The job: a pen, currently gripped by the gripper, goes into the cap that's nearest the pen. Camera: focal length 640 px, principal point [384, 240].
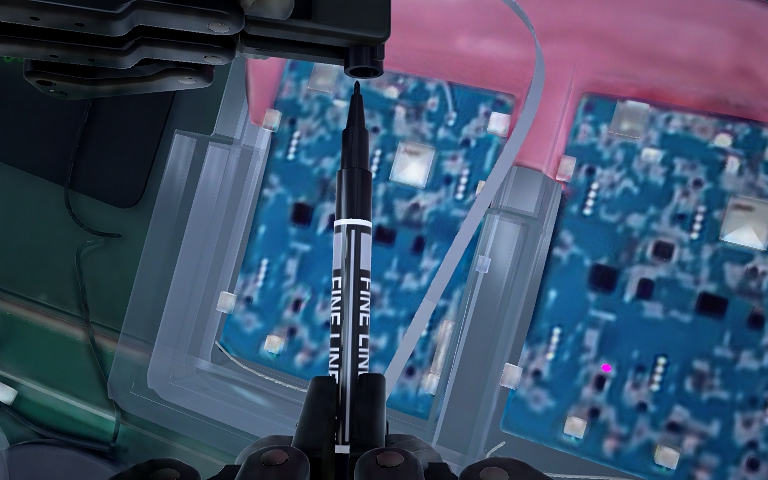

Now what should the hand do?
Tilt the pen's tail end 6 degrees away from the viewer, pivoting on its leading end. Shift the pen 1.7 mm to the right. Then guide it straight in.
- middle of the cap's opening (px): [363, 72]
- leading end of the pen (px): [357, 80]
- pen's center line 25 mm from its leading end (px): [354, 168]
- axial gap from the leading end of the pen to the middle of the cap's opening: 2.6 mm
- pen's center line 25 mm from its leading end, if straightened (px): [355, 170]
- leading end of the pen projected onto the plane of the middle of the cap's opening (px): [357, 71]
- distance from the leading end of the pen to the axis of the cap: 1.7 mm
